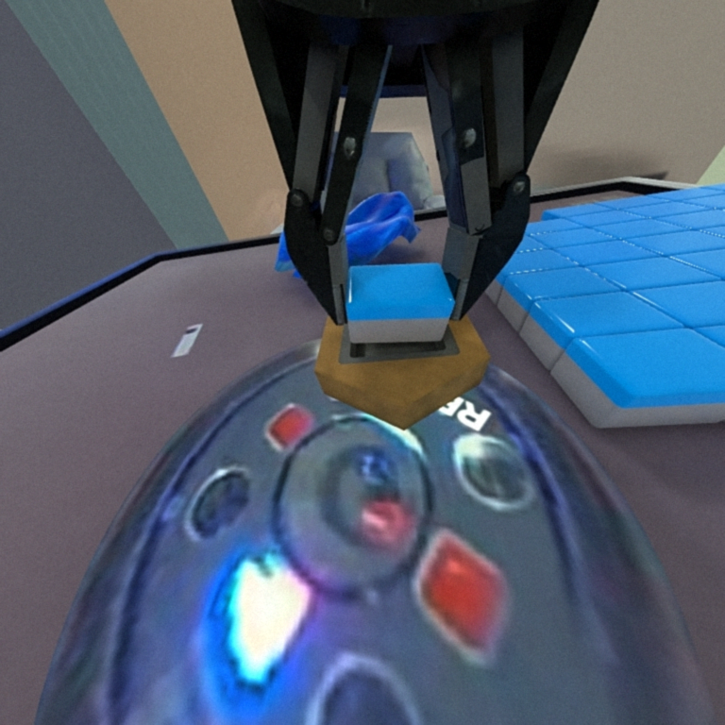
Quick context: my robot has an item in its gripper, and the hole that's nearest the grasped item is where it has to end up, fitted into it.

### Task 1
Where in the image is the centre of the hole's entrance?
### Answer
(394, 332)

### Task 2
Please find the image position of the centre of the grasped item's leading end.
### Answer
(393, 321)

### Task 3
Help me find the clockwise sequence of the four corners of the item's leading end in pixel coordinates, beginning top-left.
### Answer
(352, 303), (430, 301), (442, 342), (350, 344)

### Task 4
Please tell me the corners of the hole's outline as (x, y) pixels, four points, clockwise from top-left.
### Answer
(353, 318), (432, 310), (447, 349), (349, 358)

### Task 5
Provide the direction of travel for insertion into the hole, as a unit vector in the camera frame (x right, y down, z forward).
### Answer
[0.14, 0.70, 0.70]

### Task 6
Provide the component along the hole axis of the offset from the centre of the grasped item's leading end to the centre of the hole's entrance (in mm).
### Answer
8.6 mm

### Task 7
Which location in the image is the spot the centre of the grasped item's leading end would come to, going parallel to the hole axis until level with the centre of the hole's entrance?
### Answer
(393, 332)

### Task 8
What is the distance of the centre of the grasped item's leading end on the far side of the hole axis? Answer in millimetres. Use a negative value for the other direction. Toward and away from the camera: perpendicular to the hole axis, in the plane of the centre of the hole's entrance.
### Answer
0.0

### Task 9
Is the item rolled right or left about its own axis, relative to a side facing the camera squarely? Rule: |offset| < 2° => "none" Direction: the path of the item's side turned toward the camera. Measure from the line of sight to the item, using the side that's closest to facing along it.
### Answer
Right

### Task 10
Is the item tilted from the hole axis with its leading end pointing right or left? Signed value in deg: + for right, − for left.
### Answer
-6

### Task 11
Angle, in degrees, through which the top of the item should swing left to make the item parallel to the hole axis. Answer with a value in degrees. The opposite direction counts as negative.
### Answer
+6

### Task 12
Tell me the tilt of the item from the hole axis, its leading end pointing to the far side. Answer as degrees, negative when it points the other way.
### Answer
+8

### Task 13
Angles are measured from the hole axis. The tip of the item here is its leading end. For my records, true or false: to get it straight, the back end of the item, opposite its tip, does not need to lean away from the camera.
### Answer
False
